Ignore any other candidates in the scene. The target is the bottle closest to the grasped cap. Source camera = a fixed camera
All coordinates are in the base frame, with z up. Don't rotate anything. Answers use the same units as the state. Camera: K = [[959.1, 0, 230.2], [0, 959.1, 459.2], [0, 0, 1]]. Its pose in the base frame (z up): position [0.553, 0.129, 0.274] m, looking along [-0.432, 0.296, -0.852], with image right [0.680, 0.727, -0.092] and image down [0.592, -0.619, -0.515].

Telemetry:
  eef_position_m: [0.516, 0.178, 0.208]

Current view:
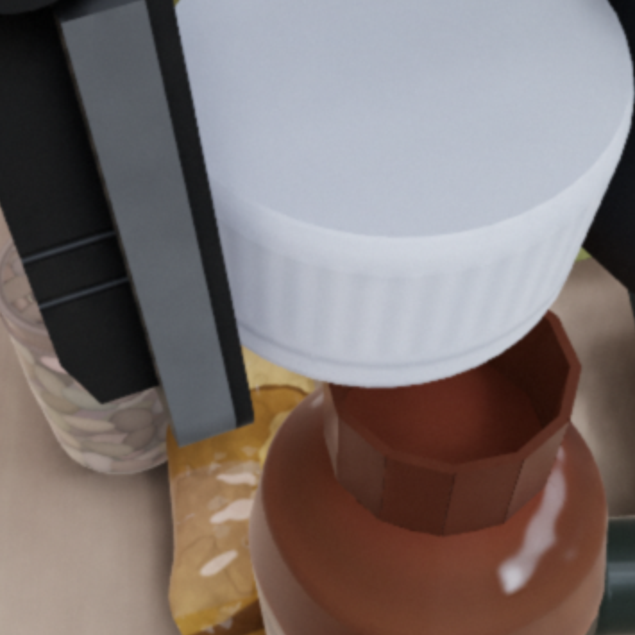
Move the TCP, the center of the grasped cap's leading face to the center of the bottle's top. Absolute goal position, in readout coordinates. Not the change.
[0.519, 0.192, 0.174]
